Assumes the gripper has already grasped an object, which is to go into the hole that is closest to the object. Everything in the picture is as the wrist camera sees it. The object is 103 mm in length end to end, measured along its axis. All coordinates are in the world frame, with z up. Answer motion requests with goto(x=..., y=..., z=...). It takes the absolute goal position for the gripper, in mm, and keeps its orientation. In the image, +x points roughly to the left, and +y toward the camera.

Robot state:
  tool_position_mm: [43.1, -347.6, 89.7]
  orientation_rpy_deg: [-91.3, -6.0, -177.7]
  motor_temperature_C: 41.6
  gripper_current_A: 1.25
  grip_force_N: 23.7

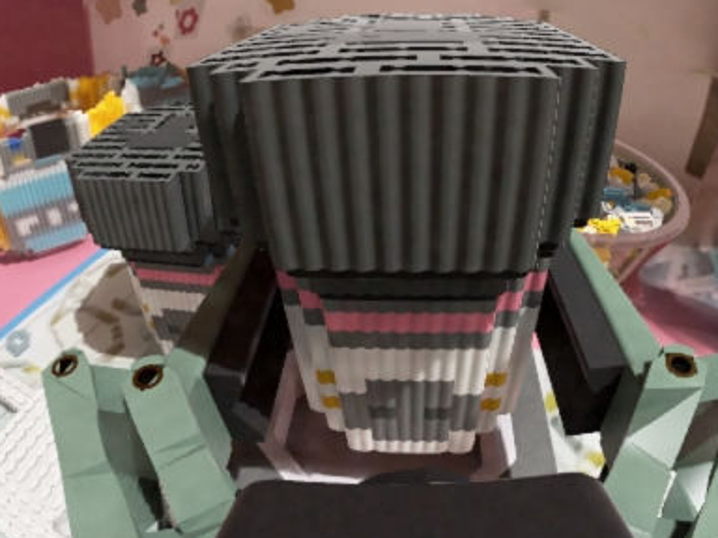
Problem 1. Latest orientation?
[-91.3, -6.0, -177.7]
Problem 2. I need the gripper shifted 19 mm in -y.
goto(x=43.1, y=-366.6, z=89.7)
